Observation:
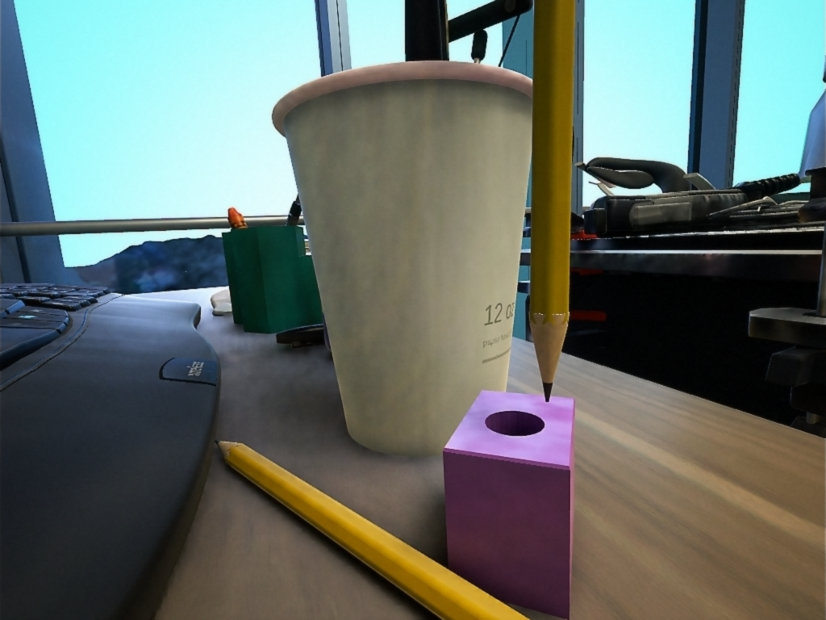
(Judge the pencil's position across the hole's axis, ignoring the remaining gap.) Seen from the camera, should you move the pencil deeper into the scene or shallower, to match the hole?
Deeper

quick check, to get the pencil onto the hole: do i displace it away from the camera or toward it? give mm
away from the camera, 2.1 mm

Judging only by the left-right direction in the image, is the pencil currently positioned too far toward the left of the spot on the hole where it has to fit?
No

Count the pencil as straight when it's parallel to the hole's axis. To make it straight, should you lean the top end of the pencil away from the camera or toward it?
toward

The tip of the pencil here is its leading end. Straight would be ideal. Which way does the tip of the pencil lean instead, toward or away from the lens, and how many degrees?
Toward the lens, 4°

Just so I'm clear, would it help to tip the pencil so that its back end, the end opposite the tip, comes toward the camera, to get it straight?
Yes
